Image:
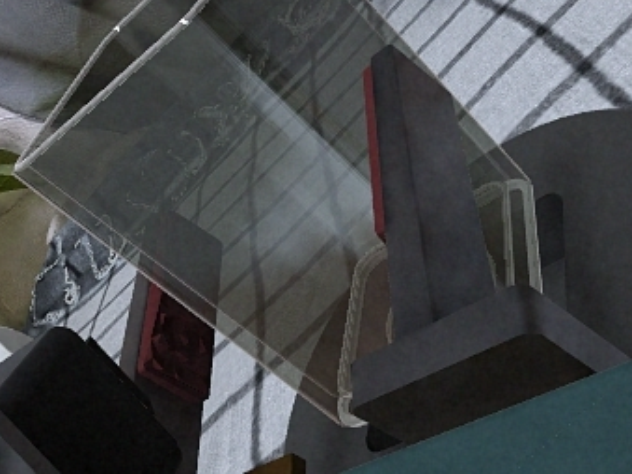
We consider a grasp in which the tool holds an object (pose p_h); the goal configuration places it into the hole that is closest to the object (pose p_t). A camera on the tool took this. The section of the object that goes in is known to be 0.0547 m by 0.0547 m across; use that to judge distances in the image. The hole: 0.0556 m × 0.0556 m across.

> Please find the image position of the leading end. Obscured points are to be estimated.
[440, 301]
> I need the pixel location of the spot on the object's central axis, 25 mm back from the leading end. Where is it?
[368, 233]
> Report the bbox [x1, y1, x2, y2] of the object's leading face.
[339, 174, 552, 439]
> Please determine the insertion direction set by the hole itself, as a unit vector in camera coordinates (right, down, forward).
[0.75, 0.63, 0.19]
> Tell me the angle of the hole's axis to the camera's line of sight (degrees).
59
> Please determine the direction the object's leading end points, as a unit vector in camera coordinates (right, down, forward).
[0.71, 0.66, 0.27]
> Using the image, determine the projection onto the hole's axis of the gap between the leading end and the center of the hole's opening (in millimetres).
7.5
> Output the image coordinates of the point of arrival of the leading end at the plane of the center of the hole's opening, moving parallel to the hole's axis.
[463, 320]
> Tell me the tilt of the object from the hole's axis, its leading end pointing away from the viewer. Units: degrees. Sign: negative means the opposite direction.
4
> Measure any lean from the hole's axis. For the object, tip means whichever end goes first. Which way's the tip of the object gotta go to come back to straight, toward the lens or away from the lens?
Toward
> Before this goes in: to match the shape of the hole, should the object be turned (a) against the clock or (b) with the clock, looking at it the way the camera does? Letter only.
b
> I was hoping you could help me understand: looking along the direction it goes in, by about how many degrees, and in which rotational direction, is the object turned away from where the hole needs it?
3° counterclockwise
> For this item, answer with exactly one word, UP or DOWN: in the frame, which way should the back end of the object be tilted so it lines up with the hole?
DOWN
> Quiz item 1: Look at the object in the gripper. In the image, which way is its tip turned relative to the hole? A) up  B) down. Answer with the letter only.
B
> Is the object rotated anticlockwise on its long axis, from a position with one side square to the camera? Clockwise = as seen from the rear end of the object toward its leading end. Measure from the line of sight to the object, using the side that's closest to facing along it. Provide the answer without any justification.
No
